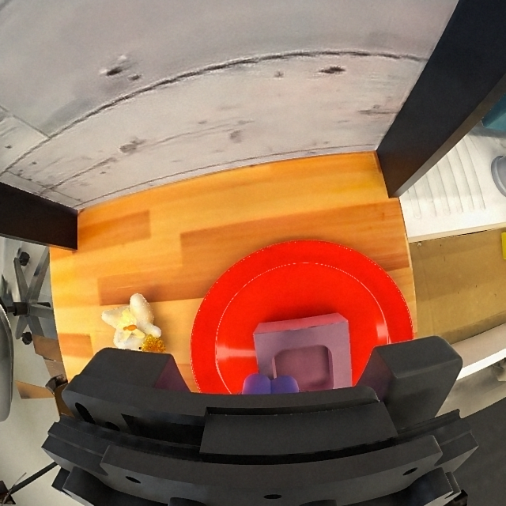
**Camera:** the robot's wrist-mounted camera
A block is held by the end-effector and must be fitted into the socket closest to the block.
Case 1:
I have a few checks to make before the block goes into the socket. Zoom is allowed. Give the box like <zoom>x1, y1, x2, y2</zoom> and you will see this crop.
<zoom>190, 306, 390, 506</zoom>
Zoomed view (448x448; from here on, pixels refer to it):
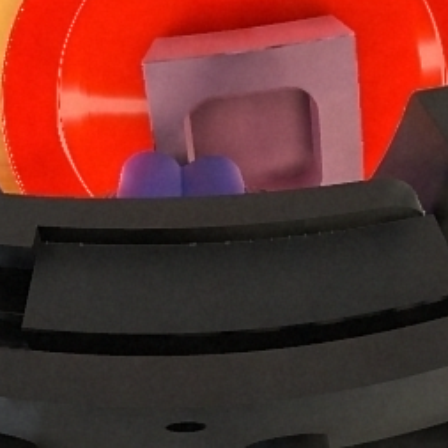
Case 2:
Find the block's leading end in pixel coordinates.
(178, 204)
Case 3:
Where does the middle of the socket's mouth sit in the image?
(255, 153)
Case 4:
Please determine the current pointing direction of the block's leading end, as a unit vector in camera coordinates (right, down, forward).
[0.05, 0.11, 0.99]
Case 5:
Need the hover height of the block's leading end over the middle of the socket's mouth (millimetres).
10 mm
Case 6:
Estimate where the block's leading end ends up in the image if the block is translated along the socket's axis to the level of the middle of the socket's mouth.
(180, 191)
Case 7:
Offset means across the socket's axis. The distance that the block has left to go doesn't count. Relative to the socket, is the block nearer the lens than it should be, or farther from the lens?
Farther
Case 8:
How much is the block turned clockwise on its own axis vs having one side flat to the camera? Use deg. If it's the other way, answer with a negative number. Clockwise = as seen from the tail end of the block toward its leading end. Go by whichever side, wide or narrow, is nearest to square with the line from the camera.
8
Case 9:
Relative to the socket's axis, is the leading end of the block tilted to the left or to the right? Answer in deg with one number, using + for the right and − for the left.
-5
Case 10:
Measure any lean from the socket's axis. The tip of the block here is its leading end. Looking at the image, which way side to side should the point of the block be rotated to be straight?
Right
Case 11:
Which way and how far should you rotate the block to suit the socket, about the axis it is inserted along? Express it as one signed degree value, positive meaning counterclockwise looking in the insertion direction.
+13°
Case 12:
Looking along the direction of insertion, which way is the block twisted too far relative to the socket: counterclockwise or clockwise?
clockwise
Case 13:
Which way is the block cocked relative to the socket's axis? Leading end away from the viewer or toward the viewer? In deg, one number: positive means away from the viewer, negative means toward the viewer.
2
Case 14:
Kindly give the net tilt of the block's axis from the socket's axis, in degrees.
6 degrees
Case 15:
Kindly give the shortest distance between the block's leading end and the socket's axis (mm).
27 mm
